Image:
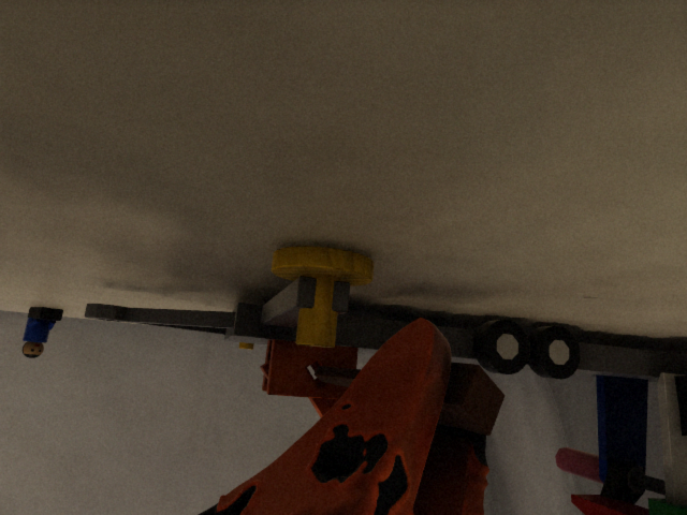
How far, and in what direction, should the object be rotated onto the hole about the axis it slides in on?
20 degrees clockwise
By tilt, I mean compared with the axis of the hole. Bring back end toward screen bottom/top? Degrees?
Toward screen top, 4°
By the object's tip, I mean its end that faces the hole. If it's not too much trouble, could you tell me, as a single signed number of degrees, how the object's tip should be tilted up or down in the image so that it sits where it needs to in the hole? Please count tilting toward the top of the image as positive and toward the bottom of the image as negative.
-4°
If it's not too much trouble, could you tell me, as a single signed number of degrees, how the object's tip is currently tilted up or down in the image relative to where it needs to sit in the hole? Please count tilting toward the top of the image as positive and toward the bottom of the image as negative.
+4°
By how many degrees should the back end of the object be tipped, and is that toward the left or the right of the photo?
22°, toward the left.
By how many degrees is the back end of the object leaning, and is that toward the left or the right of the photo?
22°, toward the right.
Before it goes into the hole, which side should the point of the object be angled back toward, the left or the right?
It should be angled back toward the right.
